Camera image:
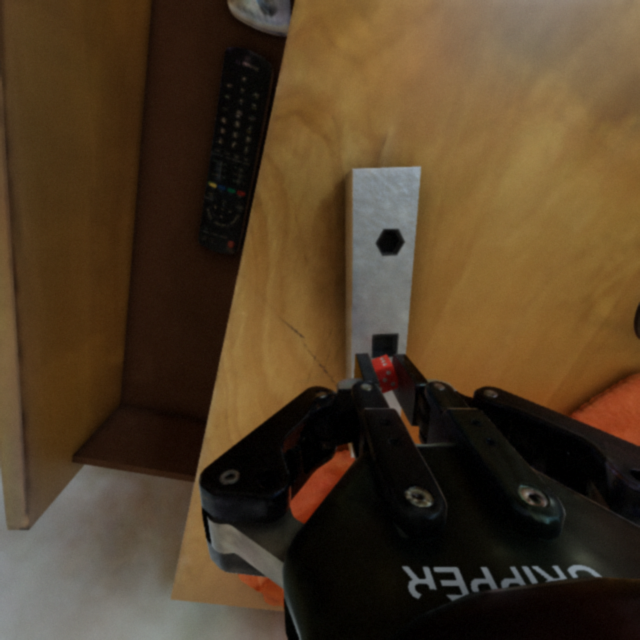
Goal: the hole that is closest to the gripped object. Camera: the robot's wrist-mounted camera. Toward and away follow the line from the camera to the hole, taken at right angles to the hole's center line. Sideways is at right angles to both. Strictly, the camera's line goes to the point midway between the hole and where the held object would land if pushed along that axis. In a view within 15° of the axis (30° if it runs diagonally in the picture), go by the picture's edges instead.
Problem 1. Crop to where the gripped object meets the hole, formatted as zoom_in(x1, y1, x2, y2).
zoom_in(320, 310, 420, 410)
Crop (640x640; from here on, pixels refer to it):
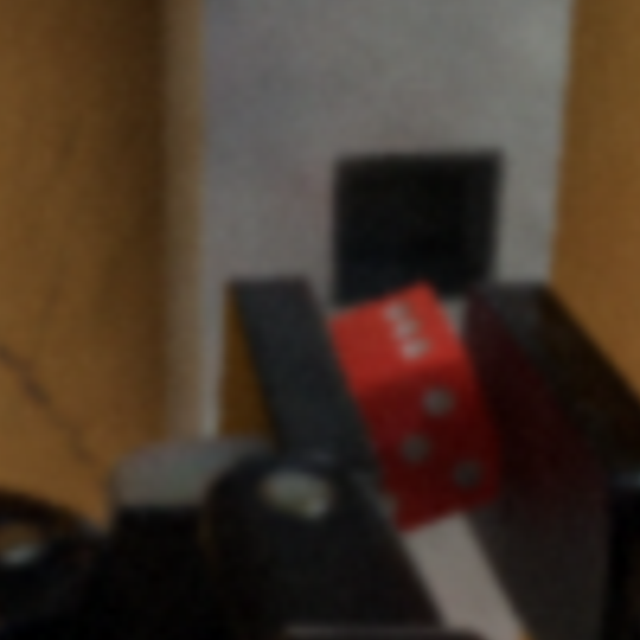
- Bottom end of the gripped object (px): (378, 375)
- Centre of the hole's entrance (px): (416, 230)
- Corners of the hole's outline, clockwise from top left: (342, 164), (496, 155), (487, 294), (337, 302)
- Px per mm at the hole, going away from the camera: 8.8
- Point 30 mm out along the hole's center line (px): (509, 387)
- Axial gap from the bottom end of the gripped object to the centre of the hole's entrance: 20.2 mm
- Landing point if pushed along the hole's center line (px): (329, 271)
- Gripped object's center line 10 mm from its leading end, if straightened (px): (407, 436)
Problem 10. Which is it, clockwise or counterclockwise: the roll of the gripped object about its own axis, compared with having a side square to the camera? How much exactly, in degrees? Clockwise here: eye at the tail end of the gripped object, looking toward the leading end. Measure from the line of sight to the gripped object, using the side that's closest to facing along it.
1° clockwise
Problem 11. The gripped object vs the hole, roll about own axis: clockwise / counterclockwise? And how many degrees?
21° counterclockwise
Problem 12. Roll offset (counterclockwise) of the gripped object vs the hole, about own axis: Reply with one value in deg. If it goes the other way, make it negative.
21
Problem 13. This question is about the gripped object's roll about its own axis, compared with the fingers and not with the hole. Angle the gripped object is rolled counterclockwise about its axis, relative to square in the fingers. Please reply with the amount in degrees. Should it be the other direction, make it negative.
23
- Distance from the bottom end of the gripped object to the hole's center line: 9.5 mm
